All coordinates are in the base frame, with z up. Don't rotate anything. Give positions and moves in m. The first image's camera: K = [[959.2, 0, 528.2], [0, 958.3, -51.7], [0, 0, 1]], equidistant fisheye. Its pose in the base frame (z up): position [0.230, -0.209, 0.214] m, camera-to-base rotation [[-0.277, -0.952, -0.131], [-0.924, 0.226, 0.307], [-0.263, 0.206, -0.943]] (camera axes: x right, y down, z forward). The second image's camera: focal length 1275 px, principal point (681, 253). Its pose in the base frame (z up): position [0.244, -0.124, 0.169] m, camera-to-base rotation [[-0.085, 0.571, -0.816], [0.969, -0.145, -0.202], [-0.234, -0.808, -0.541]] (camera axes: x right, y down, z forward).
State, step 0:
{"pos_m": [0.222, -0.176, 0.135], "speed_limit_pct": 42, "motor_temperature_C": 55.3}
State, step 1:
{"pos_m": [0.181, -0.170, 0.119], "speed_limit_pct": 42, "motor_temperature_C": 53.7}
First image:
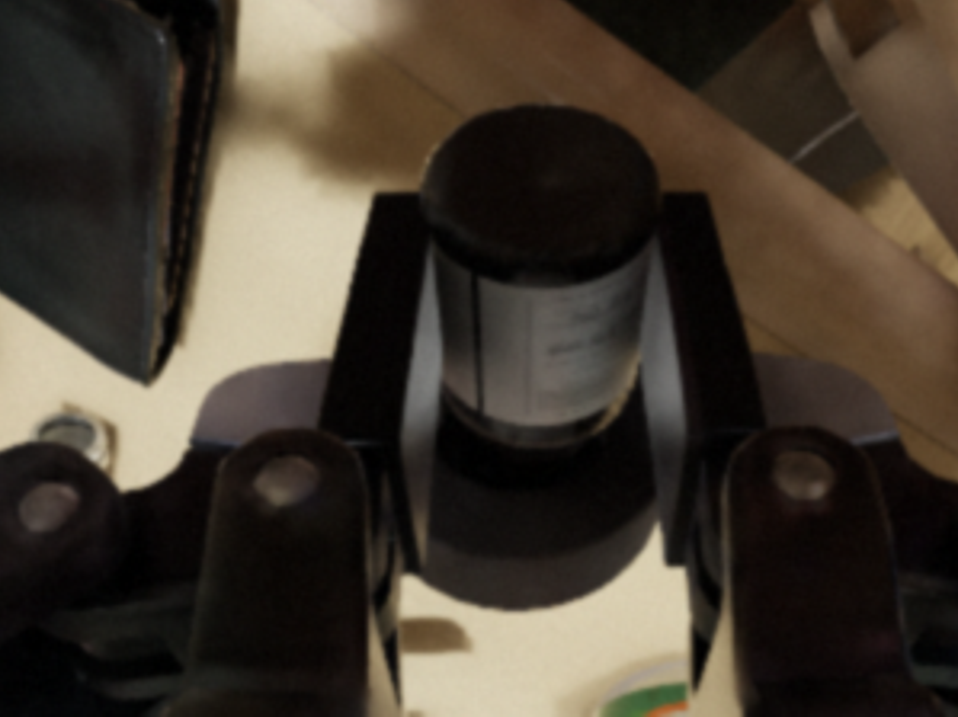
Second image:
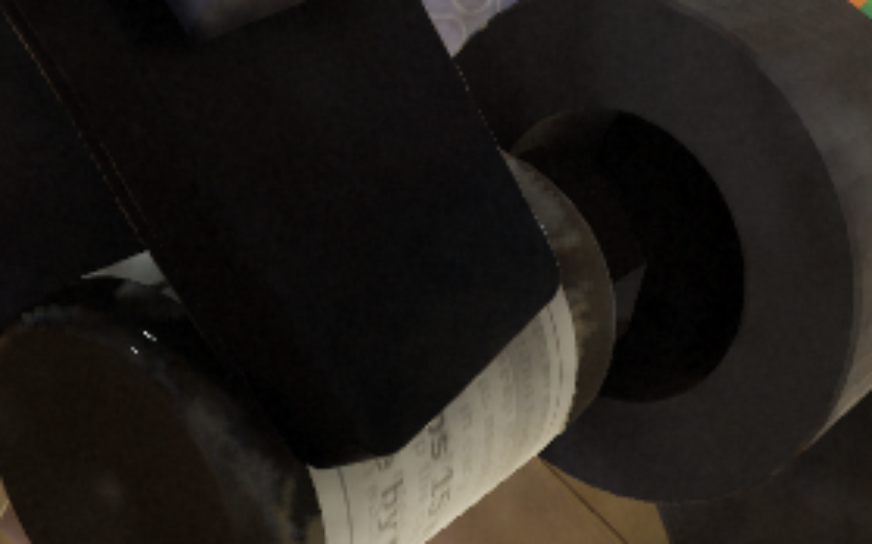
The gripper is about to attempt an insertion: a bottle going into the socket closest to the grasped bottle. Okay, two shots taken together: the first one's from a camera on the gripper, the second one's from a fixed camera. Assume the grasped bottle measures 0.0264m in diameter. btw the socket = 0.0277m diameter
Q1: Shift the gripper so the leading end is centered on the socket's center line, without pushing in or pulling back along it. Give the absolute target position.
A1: [0.183, -0.167, 0.118]
